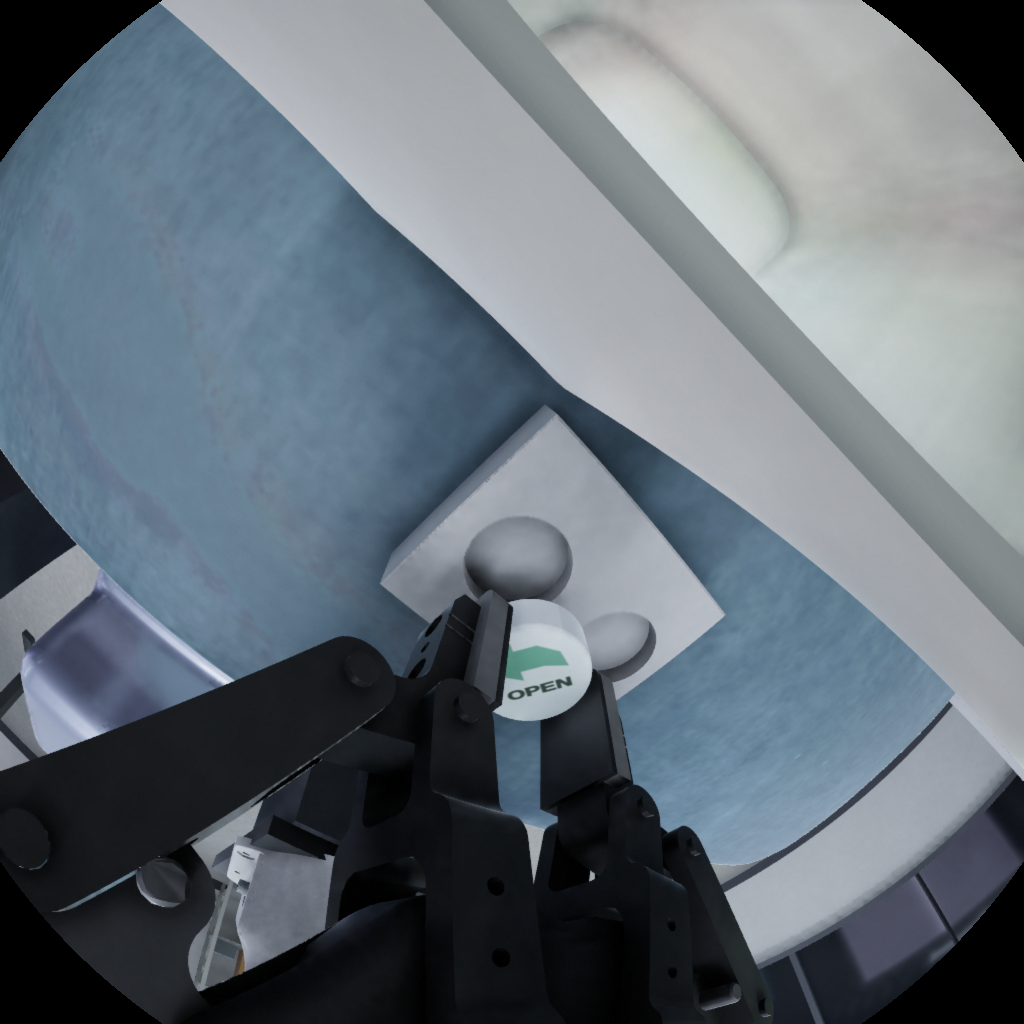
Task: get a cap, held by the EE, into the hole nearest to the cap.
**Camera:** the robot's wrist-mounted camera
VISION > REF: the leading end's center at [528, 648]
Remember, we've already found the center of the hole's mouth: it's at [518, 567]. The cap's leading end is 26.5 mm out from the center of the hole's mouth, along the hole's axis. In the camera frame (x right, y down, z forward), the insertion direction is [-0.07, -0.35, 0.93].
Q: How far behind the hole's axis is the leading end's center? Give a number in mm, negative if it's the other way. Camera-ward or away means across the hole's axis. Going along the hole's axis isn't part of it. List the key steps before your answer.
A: Leading end at [528, 648], hole at [518, 567]
Gap along the axis ≈ 26.5 mm
Pushed straight in, it lands at [520, 598]
Its miss has a component of 31.5 px away from the viewer
Scale that way ≈ 2.62 px/mm
Offset = 31.5 / 2.62 = 12.0 mm
Answer: 12.0
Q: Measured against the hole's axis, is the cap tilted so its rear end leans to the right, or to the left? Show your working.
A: Leading end at [528, 648]
10 mm back along its center line: [530, 669]
If it were straight, that would be at [532, 672]
The difference has a component of 1.6 px to the left
At about 3.83 px/mm, that's 1.6 / 3.83 = 0.4 mm
Its rear end leans asin(0.4 / 10) = 2° that way, so its leading end points to the right
Answer: left
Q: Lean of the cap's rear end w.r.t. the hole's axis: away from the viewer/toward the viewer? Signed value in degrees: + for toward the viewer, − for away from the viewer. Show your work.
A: Leading end at [528, 648]
10 mm back along its center line: [530, 669]
If it were straight, that would be at [532, 672]
The difference has a component of 2.9 px toward the viewer
At about 2.75 px/mm, that's 2.9 / 2.75 = 1.1 mm
Its rear end leans asin(1.1 / 10) = 6° that way, so its leading end points away from the viewer
Answer: 6
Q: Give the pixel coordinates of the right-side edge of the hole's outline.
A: [572, 557]
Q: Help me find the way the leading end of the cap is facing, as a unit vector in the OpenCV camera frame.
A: [-0.01, -0.26, 0.96]
